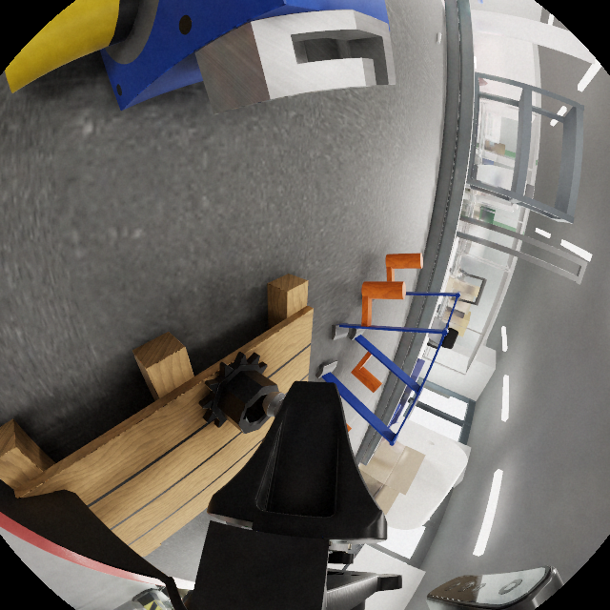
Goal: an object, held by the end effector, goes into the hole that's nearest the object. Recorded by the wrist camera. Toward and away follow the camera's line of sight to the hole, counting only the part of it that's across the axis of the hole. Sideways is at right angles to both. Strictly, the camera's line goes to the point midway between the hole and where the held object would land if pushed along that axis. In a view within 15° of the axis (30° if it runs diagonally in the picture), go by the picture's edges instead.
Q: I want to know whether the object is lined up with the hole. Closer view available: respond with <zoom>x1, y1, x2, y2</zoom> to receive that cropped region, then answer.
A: <zoom>210, 330, 330, 450</zoom>
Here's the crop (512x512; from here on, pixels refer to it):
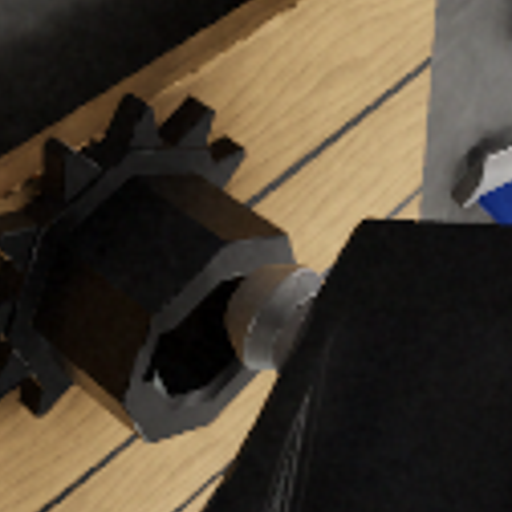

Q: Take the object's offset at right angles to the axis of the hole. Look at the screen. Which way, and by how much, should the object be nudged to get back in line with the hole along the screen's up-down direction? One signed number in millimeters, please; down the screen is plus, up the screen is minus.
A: +9 mm

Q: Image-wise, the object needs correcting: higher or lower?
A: Lower

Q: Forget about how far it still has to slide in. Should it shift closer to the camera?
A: No
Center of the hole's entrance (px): [210, 343]
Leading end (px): [251, 299]
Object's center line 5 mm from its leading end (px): [279, 317]
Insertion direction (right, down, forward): [-0.80, -0.34, 0.50]
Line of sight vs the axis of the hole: 63°
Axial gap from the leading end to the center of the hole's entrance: 0.6 cm
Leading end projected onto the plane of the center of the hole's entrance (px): [218, 276]
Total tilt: 1°
